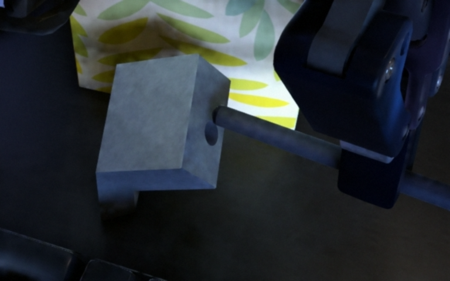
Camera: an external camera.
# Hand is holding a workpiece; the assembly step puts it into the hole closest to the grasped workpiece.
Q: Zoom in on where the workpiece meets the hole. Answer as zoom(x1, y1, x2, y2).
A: zoom(170, 50, 290, 170)
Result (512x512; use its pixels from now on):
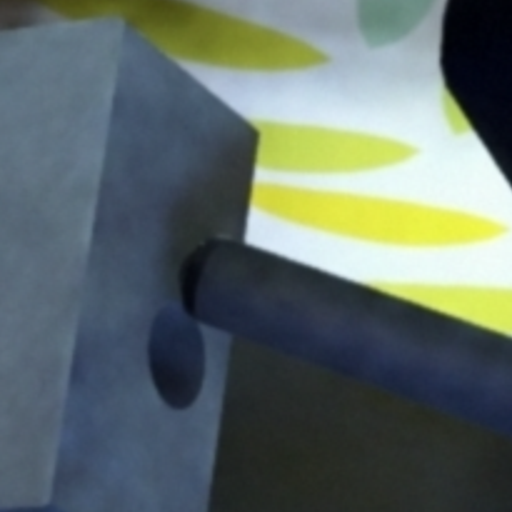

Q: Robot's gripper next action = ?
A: Tilt the workpiece's rear end 22° toward the top of the picture and 5° toward the viewer, pivoting on its leading end. Shift the workpiece 8.0 mm toward the bottom of the picture. Then guide it straight in.
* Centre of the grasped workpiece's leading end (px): (184, 269)
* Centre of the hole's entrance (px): (177, 355)
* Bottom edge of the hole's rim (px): (181, 409)
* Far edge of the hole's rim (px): (205, 352)
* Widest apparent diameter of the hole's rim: 108 px
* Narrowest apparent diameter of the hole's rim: 57 px
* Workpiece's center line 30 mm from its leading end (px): (471, 372)
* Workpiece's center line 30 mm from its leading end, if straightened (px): (473, 243)
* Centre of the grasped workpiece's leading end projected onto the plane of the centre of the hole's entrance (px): (171, 270)
